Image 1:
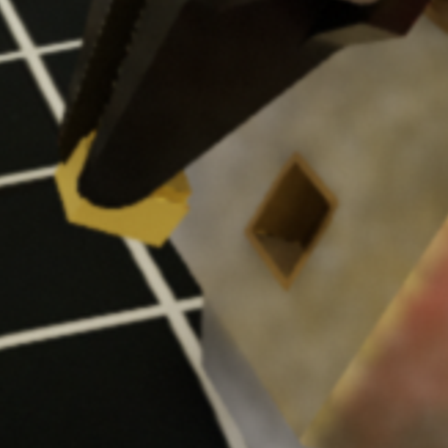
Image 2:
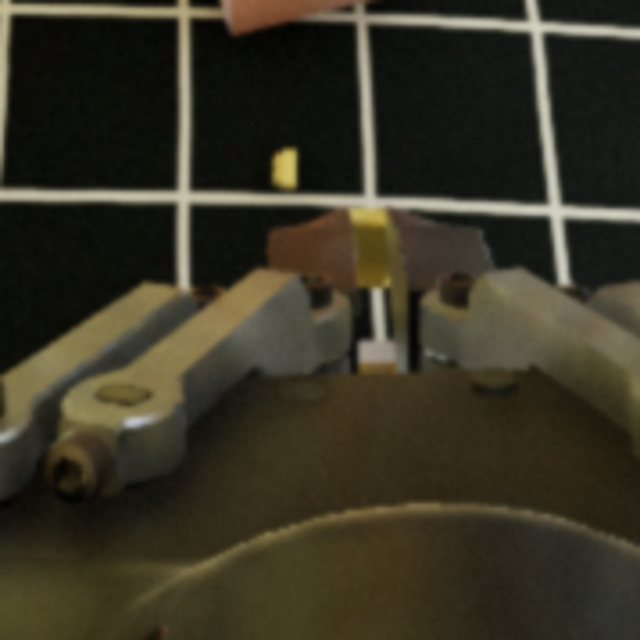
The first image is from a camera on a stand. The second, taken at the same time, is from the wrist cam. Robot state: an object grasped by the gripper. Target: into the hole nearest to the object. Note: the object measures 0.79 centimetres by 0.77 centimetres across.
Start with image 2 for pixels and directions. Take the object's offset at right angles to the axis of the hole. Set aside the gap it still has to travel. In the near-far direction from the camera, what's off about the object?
It's too far from the camera.
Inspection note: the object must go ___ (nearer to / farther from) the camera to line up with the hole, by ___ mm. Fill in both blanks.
Nearer to, 0.7 mm
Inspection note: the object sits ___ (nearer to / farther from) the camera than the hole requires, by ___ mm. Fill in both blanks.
Farther from, 0.7 mm
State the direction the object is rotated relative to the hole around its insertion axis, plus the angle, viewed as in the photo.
clockwise, 11°
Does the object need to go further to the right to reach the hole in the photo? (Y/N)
Y
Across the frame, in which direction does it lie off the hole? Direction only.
left
